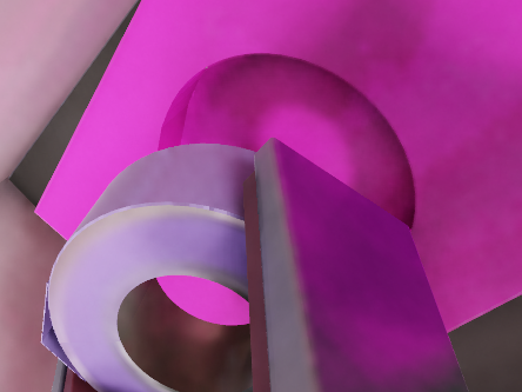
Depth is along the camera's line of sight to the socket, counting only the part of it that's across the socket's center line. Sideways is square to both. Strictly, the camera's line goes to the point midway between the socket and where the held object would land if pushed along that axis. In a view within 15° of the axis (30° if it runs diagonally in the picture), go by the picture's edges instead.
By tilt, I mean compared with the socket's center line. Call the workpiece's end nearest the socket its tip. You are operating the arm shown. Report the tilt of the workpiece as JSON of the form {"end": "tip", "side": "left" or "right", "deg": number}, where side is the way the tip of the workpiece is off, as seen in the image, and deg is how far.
{"end": "tip", "side": "left", "deg": 10}
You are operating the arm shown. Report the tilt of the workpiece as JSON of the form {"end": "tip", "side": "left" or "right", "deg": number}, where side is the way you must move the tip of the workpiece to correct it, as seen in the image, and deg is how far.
{"end": "tip", "side": "right", "deg": 10}
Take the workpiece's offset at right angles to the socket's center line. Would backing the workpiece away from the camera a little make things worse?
Yes
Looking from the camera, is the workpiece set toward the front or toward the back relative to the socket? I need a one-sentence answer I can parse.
It is set toward the back.
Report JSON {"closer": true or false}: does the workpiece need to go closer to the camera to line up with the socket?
{"closer": true}
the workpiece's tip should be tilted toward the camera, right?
yes
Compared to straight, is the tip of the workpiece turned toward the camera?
No
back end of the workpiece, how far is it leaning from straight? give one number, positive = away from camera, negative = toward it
-11°
